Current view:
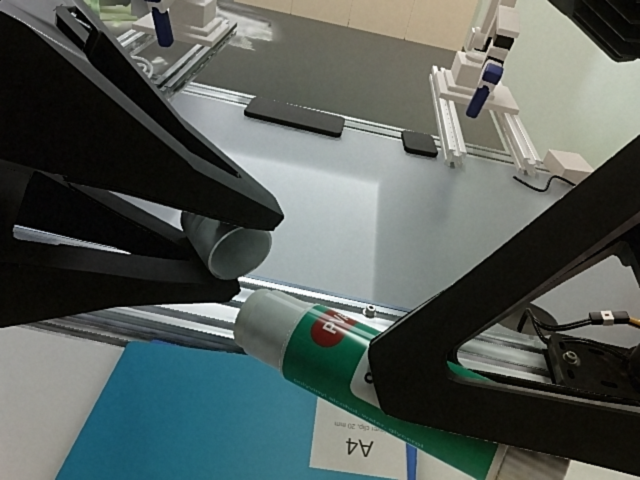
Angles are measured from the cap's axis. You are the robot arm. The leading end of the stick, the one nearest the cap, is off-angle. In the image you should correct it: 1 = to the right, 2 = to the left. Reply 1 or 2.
1
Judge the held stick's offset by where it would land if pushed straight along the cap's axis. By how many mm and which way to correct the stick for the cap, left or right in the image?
7.2 mm right
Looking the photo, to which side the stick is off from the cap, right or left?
Left
